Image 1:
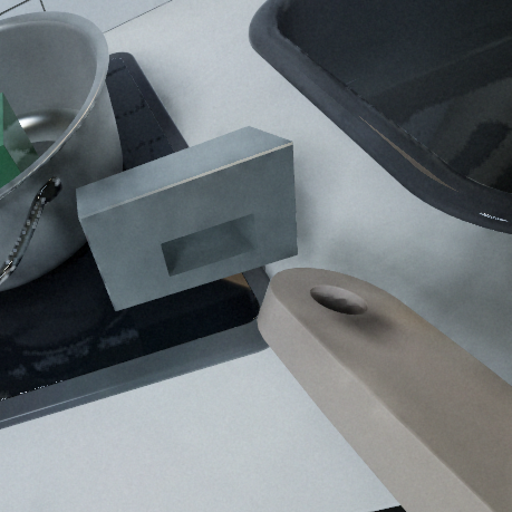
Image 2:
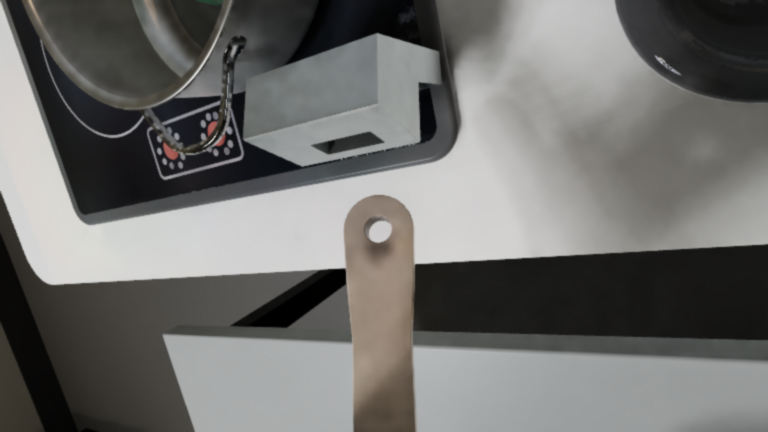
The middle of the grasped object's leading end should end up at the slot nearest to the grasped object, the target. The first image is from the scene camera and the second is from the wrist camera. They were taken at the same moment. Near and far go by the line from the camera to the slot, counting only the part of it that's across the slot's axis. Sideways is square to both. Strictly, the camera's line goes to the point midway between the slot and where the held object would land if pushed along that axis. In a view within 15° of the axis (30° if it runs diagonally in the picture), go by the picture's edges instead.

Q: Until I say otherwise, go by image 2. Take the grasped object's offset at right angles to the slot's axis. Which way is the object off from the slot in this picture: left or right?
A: right

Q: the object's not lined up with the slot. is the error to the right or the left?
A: to the right

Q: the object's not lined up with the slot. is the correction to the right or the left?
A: to the left

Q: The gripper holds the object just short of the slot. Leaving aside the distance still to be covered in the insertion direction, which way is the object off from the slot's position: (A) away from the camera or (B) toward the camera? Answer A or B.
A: B
